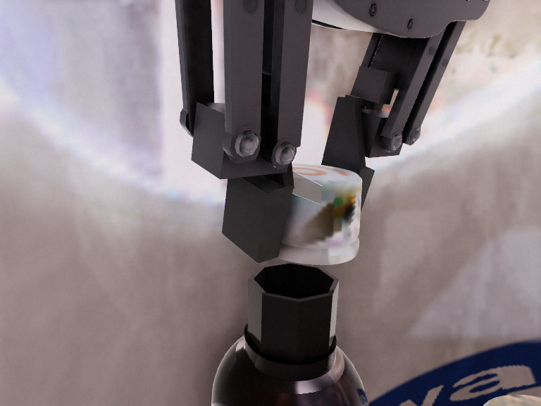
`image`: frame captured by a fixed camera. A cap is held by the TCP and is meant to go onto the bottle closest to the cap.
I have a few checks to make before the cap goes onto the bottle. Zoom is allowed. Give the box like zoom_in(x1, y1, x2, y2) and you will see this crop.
zoom_in(180, 130, 420, 370)
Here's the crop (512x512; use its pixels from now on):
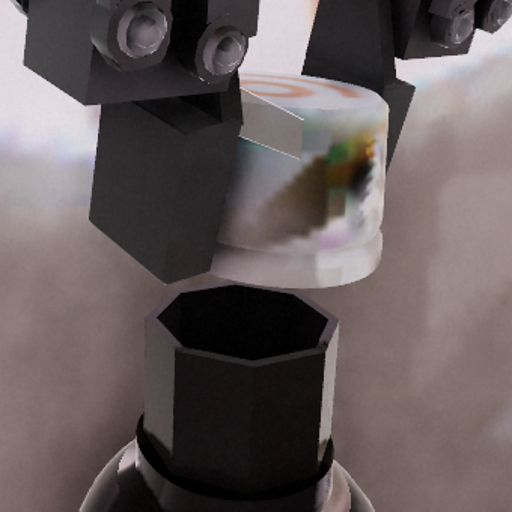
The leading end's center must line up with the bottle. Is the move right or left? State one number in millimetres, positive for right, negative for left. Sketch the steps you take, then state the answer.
Leading end at (262, 239), bottle at (244, 318)
Gap along the axis ≈ 10.5 mm
Pushed straight on, it lands at (258, 310)
Its miss has a component of 14.3 px right
Scale that way ≈ 7.29 px/mm
Offset = 14.3 / 7.29 = 2.0 mm
Answer: -2.0
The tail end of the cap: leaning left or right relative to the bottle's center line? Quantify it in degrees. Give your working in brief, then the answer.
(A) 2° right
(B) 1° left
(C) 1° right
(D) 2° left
Leading end at (262, 239)
20 mm back along its center line: (275, 95)
If it were straight, that would be at (269, 93)
The difference has a component of 6.4 px right
At about 7.75 px/mm, that's 6.4 / 7.75 = 0.8 mm
Its tail end leans asin(0.8 / 20) = 2° that way, so its leading end points left
Answer: A
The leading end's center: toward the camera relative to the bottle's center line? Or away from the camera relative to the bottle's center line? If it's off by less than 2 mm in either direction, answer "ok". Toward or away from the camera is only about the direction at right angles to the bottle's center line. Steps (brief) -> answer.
Leading end at (262, 239), bottle at (244, 318)
Gap along the axis ≈ 10.5 mm
Pushed straight on, it lands at (258, 310)
Its miss has a component of 8.1 px away from the camera
Scale that way ≈ 3.08 px/mm
Offset = 8.1 / 3.08 = 2.6 mm
Answer: Away
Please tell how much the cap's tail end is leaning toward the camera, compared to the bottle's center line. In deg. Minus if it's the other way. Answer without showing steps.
2
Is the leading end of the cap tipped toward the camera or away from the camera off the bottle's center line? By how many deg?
2° away
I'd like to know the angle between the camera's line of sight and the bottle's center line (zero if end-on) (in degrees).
65
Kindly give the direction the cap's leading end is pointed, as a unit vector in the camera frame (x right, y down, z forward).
[-0.06, 0.96, 0.26]
